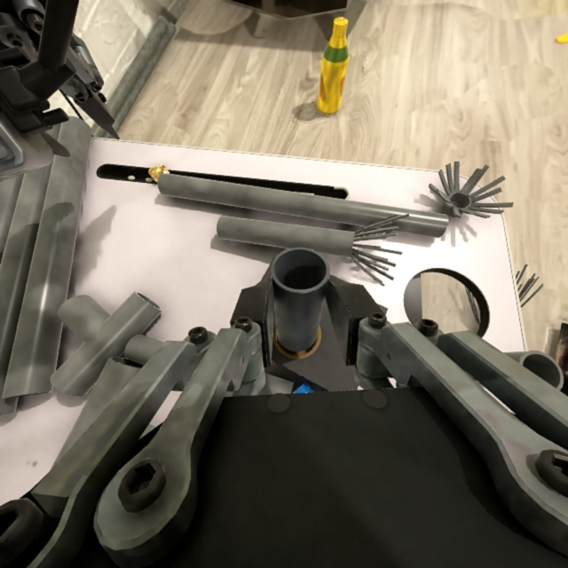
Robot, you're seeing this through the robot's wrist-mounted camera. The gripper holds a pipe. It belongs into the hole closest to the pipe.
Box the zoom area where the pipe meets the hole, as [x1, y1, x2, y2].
[210, 210, 370, 370]
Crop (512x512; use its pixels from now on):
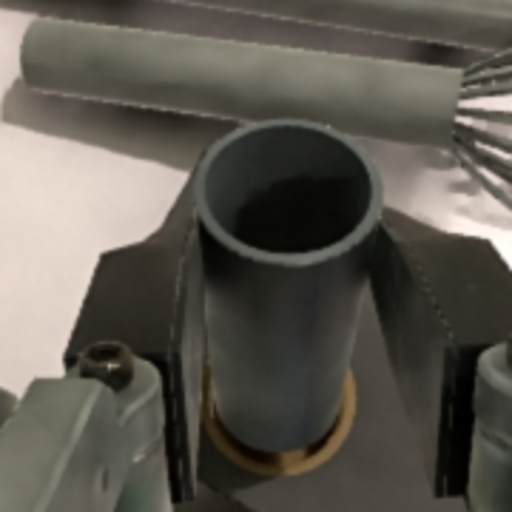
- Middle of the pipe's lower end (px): (277, 391)
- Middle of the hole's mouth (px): (277, 394)
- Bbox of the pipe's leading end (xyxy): [214, 335, 341, 452]
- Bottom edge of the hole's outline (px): (278, 465)
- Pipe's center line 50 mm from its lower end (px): (283, 269)
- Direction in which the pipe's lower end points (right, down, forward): [0.02, 0.59, 0.81]
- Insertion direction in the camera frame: [0.03, 0.33, 0.94]

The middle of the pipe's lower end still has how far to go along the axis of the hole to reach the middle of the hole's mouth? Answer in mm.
Can't tell exactly from nearly end-on: probably 0 to 18 mm. A side view would settle it.
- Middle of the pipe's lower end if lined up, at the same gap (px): (278, 389)
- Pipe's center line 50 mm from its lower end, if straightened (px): (284, 349)
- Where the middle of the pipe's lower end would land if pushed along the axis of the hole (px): (276, 395)

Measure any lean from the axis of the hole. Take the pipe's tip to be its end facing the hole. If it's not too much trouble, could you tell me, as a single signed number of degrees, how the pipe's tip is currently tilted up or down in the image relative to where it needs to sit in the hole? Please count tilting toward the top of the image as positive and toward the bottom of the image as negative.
-17.0°

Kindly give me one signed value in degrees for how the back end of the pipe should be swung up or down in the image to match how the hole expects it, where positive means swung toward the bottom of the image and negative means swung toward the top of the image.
+17.0°

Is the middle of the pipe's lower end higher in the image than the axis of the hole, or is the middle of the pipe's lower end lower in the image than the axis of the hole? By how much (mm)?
Lower, 0.3 mm
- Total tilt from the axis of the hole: 17.0 deg
